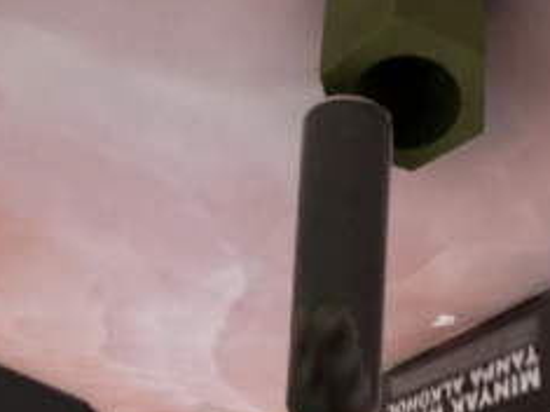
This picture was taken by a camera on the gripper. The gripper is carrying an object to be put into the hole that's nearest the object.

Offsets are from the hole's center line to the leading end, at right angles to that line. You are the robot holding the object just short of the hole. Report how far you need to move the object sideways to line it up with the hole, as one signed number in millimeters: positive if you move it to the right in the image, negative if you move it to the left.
+10 mm
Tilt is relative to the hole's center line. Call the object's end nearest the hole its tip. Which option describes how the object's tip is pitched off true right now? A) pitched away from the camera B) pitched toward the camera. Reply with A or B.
B
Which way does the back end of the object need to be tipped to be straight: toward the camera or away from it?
The back end needs to be tipped toward the camera.
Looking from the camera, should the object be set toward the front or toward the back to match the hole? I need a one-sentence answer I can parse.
It should be set toward the back.
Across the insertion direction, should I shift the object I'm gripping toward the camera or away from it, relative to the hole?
I should shift it away from the camera.
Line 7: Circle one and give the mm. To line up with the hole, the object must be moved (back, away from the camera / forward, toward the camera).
Back, away from the camera, 1 mm
